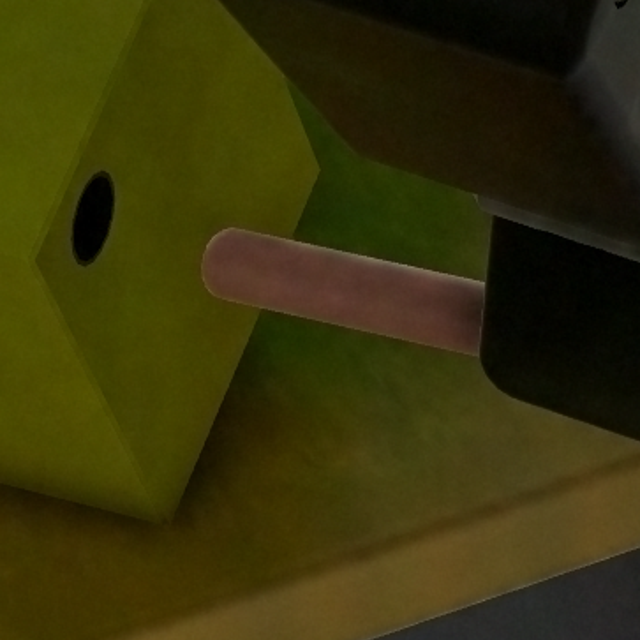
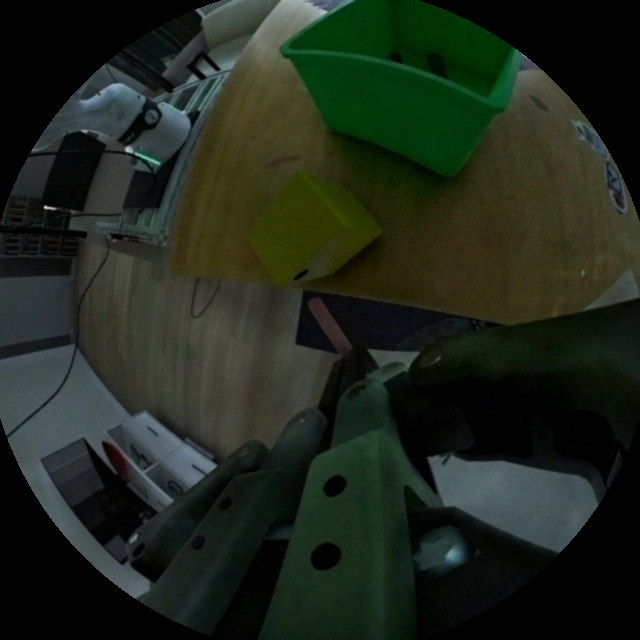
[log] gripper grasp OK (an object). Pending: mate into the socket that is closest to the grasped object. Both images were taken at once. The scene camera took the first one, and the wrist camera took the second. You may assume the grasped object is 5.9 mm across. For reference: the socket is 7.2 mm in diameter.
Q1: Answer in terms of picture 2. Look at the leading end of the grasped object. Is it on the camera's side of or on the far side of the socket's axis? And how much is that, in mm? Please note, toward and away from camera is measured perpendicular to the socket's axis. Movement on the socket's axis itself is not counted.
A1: Far side, 0.2 mm

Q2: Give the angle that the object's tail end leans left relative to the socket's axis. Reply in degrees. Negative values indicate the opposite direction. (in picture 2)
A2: 0.3

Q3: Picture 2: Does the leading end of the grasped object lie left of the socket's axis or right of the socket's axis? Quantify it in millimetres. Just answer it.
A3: Left, 2.0 mm

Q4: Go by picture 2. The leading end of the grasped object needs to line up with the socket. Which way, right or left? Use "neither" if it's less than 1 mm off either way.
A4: Right

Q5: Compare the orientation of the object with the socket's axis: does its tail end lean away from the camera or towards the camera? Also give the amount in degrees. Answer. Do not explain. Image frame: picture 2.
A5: Towards, 0.9°
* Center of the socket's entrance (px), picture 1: (93, 218)
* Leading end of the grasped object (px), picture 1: (209, 259)
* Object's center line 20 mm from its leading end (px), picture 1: (432, 308)
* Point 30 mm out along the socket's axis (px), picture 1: (424, 295)
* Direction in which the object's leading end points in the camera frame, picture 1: [-0.91, -0.20, 0.37]
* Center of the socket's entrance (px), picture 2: (301, 274)
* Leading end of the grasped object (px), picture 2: (312, 299)
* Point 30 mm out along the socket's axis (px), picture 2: (340, 333)
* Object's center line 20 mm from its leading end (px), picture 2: (338, 339)
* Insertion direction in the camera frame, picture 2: [-0.56, -0.83, 0.05]
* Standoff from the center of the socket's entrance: 11.6 mm
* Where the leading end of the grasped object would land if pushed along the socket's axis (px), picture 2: (297, 277)
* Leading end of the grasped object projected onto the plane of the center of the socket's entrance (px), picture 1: (82, 229)
